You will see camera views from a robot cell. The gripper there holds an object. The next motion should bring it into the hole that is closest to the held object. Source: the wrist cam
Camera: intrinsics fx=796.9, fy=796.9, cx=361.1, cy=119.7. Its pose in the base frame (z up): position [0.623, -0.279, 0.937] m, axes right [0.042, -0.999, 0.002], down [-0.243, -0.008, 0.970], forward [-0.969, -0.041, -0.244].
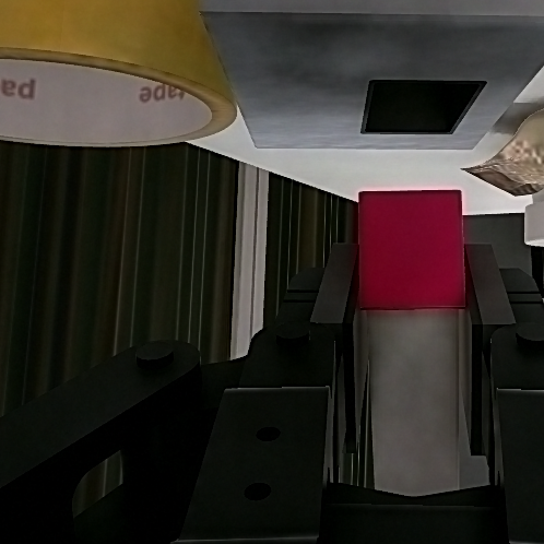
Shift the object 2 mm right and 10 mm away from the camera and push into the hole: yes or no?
No. Roll the object 6° clockwise, as seen from its back end. Then make that move, and guide it straight in.
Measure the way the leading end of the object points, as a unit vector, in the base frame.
[0.02, 0.01, -1.00]
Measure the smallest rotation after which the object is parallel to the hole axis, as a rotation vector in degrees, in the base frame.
[0, 1, 0]
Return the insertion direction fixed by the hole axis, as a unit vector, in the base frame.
[0.00, 0.00, -1.00]
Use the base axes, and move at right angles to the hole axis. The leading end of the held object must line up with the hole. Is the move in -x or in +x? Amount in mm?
-x, 10 mm
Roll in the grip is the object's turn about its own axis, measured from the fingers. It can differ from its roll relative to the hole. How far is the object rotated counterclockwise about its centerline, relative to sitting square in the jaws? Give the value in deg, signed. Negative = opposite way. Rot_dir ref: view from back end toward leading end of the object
0
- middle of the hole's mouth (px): [416, 110]
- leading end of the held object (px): [410, 203]
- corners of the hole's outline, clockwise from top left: [374, 82], [480, 84], [449, 132], [364, 132]
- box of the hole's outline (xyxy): [364, 82, 480, 132]
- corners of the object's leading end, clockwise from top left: [358, 191], [461, 189], [451, 213], [369, 214]
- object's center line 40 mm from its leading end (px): [415, 425]
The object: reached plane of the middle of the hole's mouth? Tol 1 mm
no
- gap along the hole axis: 21 mm
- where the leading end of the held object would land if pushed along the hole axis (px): [408, 97]
